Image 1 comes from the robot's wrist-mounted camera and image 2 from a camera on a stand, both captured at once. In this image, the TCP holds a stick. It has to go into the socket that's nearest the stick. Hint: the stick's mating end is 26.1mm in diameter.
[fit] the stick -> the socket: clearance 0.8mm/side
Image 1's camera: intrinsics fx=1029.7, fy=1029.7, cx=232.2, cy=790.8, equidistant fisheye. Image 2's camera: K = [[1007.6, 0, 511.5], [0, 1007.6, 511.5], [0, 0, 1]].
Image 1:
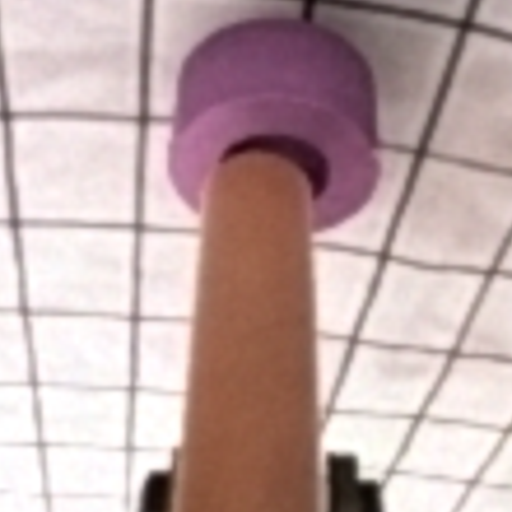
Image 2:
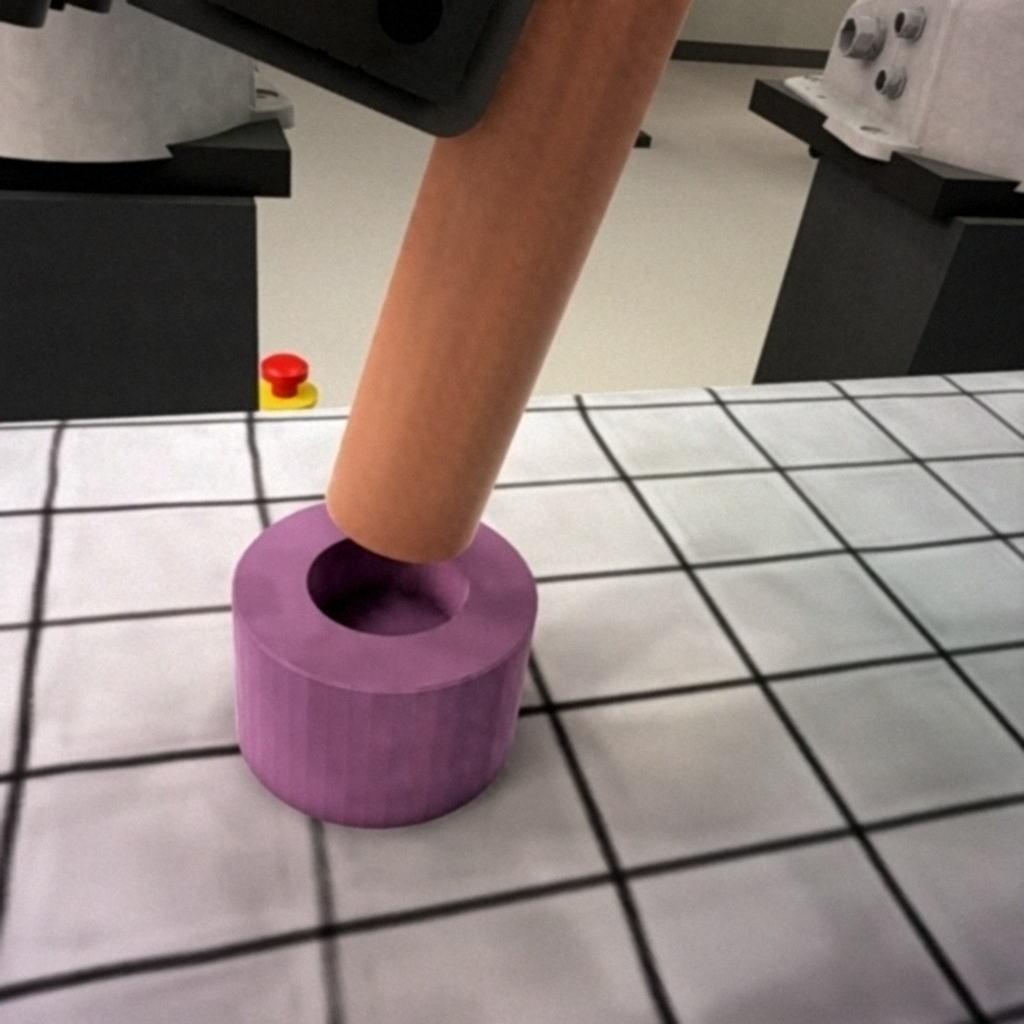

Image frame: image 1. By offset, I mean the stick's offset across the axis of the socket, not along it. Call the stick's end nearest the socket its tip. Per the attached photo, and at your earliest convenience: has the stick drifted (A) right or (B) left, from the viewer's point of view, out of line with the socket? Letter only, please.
B
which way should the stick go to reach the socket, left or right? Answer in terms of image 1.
right
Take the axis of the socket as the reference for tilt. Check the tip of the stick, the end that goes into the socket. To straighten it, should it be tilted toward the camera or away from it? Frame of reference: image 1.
Toward the camera
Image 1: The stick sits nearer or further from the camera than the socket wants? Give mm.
Nearer, 2.1 mm.
